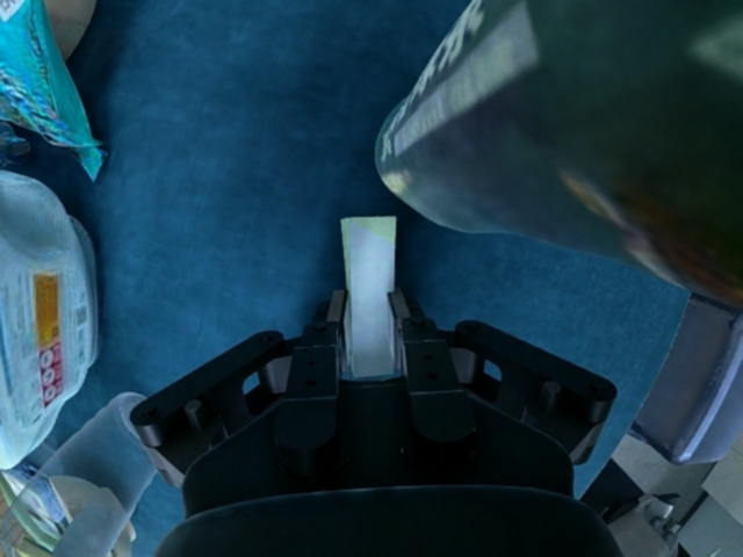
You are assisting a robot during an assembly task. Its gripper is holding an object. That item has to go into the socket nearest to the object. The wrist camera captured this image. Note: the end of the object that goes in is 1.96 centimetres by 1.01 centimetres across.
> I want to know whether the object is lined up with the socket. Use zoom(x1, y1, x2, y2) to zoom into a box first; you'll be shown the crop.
zoom(280, 240, 480, 440)
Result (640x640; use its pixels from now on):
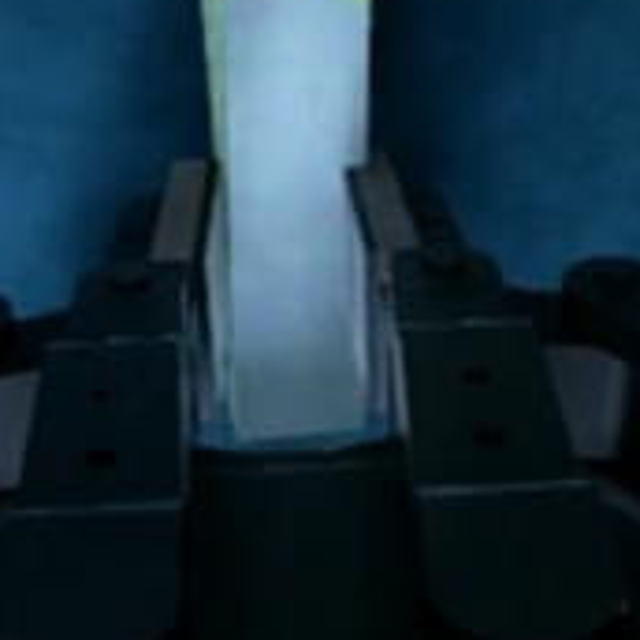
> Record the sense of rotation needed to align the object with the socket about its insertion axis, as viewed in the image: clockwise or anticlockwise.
clockwise
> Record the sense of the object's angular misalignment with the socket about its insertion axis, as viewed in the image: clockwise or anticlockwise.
anticlockwise
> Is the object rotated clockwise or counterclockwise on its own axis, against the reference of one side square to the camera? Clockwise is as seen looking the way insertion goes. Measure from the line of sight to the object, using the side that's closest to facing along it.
counterclockwise
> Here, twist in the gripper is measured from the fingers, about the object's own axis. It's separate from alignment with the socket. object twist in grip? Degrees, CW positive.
-7°
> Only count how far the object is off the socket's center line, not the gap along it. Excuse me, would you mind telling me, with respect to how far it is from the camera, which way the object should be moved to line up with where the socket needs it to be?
Nearer the camera
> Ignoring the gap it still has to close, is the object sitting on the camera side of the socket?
No
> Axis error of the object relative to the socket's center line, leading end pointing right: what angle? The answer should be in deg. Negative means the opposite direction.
+1
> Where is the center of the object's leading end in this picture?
(295, 423)
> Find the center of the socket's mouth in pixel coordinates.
(293, 469)
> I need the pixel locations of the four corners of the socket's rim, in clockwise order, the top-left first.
(220, 451), (361, 447), (371, 488), (219, 493)
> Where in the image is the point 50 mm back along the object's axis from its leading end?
(291, 103)
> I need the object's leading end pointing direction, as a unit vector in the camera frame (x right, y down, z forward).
[0.01, 0.98, 0.20]
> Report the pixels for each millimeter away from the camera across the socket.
3.4
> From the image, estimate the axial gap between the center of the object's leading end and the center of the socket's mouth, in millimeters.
4.0 mm
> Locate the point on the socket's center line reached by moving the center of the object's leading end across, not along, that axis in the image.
(293, 446)
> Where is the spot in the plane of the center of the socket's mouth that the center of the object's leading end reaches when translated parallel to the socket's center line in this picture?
(296, 445)
